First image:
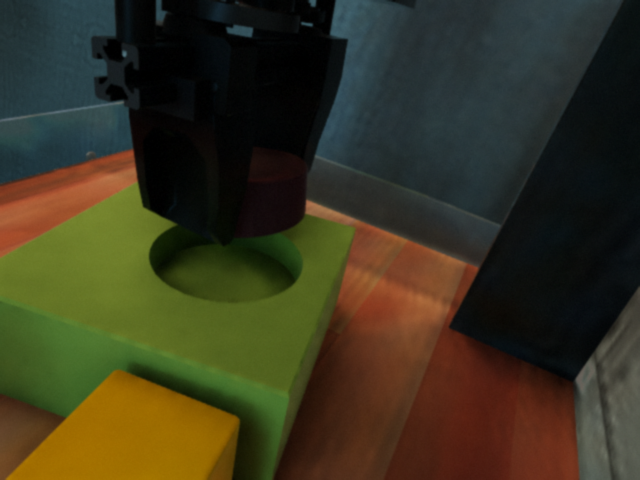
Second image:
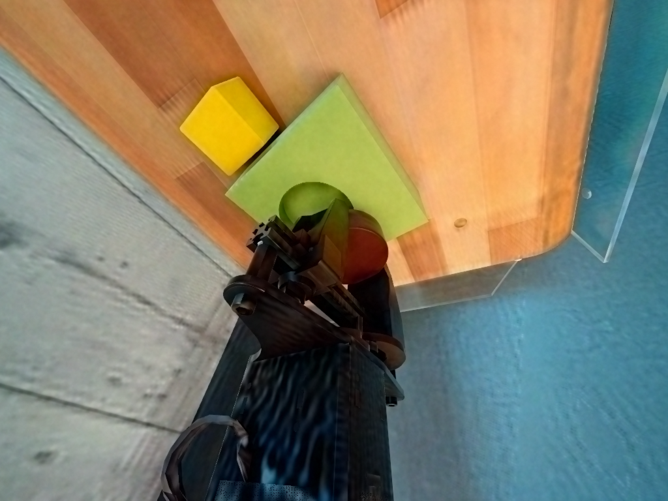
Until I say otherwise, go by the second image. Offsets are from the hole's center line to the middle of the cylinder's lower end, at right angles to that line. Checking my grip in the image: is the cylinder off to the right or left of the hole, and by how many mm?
Right, 18 mm
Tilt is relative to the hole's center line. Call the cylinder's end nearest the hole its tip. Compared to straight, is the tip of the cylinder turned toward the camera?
No
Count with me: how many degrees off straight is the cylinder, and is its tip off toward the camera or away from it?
4 degrees, away from the camera.
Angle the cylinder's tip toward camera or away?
toward
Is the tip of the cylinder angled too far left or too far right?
Too far left
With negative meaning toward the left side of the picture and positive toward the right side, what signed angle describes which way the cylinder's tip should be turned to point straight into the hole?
+8°
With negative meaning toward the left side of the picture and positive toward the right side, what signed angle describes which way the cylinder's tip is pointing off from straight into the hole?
-8°
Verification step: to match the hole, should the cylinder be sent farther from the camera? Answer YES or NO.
NO
